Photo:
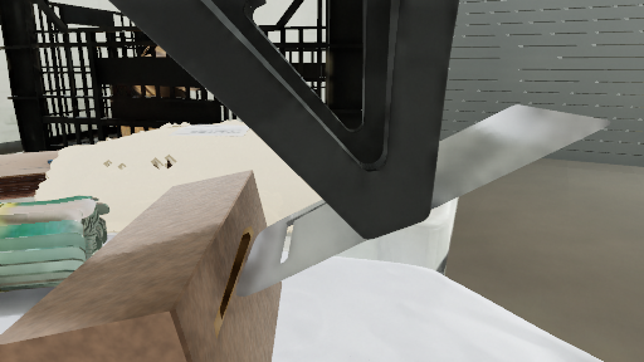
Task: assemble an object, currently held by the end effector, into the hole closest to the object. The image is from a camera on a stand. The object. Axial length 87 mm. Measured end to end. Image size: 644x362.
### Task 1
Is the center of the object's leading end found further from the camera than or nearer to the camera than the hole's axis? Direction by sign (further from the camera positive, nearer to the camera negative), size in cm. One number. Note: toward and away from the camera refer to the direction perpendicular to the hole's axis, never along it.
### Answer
-0.2
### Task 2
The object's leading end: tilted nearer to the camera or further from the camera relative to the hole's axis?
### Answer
further
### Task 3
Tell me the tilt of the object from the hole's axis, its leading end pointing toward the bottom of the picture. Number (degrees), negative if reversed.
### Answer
13.7
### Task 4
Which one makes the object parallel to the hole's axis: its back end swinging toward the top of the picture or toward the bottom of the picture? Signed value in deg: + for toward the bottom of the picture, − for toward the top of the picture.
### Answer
13.7
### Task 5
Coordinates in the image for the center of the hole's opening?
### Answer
[236, 263]
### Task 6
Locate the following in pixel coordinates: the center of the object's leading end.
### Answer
[245, 261]
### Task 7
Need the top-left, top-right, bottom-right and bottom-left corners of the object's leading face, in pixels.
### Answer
[254, 235], [256, 237], [232, 296], [231, 293]
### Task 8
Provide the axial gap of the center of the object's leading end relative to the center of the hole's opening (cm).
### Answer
0.3 cm
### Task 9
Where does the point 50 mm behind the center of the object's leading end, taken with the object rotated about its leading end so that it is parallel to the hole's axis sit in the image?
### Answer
[431, 223]
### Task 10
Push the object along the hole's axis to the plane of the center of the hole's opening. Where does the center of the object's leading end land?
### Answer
[235, 263]
